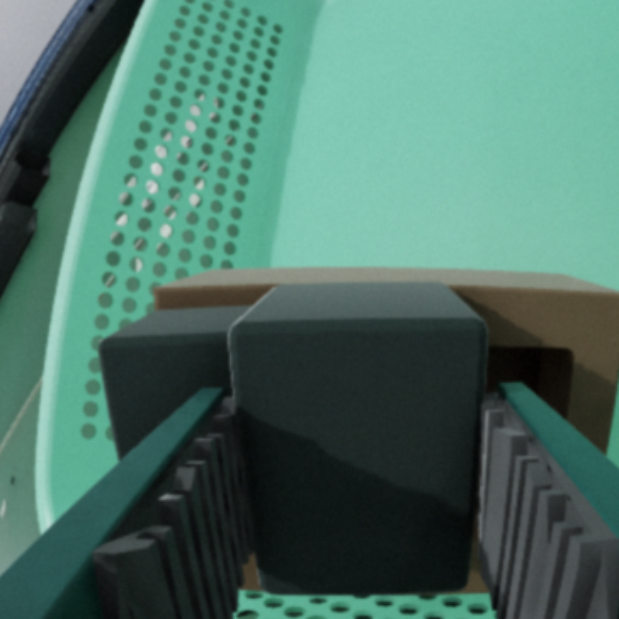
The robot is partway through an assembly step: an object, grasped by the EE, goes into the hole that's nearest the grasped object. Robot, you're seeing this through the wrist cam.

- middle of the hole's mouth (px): (425, 451)
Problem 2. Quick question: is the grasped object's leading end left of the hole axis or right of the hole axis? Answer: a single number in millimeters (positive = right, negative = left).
-28.3
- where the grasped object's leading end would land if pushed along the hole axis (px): (298, 389)
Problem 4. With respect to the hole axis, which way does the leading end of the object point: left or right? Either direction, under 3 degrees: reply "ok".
ok
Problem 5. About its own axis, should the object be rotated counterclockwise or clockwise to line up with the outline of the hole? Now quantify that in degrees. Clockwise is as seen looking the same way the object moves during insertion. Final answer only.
clockwise, 1 degree
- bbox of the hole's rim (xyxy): [278, 345, 571, 541]
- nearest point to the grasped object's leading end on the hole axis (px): (425, 453)
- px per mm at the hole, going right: 4.5
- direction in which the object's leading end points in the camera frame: [-0.01, -0.33, 0.94]
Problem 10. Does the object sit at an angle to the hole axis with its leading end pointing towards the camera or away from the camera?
towards
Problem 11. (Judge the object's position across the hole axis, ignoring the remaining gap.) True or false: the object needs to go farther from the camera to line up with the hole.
True
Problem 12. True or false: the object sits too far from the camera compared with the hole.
False
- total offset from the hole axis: 31.0 mm
